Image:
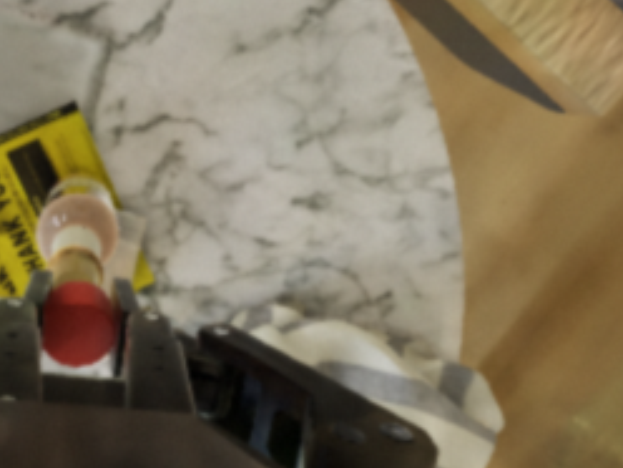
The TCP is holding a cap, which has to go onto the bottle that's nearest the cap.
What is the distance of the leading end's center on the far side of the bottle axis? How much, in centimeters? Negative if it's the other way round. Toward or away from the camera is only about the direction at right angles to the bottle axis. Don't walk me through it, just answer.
-0.71

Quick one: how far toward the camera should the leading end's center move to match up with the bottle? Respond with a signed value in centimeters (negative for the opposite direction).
-0.71

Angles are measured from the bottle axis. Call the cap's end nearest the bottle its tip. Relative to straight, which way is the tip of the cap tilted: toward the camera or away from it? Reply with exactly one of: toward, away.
toward

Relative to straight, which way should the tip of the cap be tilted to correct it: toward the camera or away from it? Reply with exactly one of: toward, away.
away
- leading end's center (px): [78, 311]
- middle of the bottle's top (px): [73, 290]

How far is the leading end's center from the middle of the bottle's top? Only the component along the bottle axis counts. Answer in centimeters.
Hard to tell at this size: about 2.20 to 4.40 cm. A closer look would help.
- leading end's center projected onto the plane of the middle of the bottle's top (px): [79, 275]
